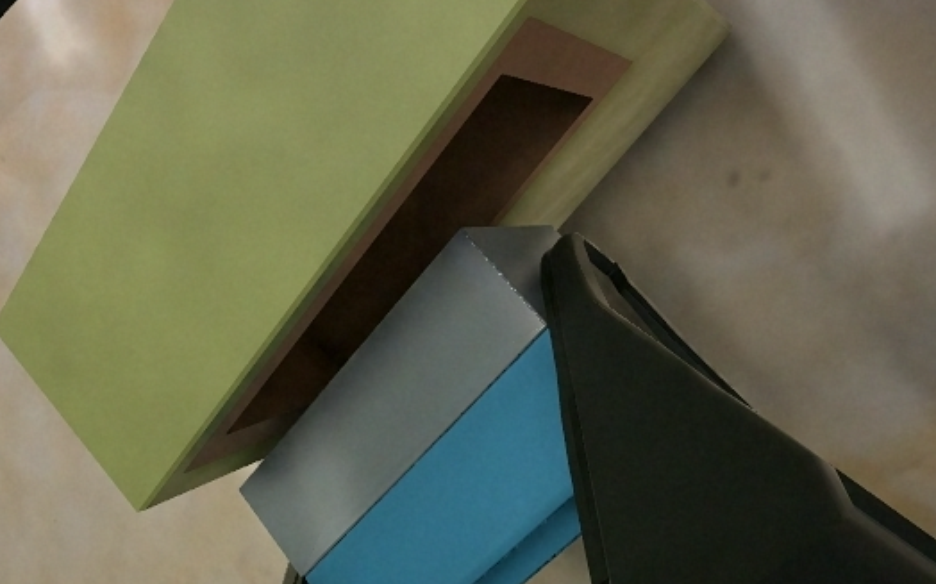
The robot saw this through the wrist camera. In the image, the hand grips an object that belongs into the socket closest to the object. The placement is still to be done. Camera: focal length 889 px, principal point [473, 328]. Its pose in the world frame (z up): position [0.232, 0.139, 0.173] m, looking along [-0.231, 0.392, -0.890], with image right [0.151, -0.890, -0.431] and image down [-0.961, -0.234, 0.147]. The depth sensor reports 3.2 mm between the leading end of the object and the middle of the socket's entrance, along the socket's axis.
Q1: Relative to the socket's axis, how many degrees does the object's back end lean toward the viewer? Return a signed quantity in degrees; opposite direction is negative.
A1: 2

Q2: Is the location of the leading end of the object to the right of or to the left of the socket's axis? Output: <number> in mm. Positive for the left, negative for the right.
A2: 12.1

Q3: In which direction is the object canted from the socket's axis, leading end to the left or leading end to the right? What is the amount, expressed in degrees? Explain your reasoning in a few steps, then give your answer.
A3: Leading end at [394, 356]
30 mm back along its center line: [504, 492]
If it were straight, that would be at [512, 486]
The difference has a component of 9.4 px to the left
At about 6.08 px/mm, that's 9.4 / 6.08 = 1.5 mm
Its back end leans asin(1.5 / 30) = 3° that way, so its leading end points to the right
Final answer: 3 degrees right

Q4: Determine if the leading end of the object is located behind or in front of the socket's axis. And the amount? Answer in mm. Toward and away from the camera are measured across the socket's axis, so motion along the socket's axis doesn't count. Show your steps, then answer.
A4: Leading end at [394, 356], socket at [412, 264]
Gap along the axis ≈ 3.2 mm
Pushed straight in, it lands at [382, 343]
Its miss has a component of 38.1 px away from the viewer
Scale that way ≈ 1.75 px/mm
Offset = 38.1 / 1.75 = 21.8 mm
Final answer: 21.8 mm behind

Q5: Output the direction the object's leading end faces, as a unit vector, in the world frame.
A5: [0.56, 0.83, -0.06]

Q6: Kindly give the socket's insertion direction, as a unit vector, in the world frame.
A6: [0.53, 0.85, 0.00]

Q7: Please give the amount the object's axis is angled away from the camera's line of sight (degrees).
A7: 74

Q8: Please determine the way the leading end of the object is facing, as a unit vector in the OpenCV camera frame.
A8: [-0.63, -0.74, 0.25]
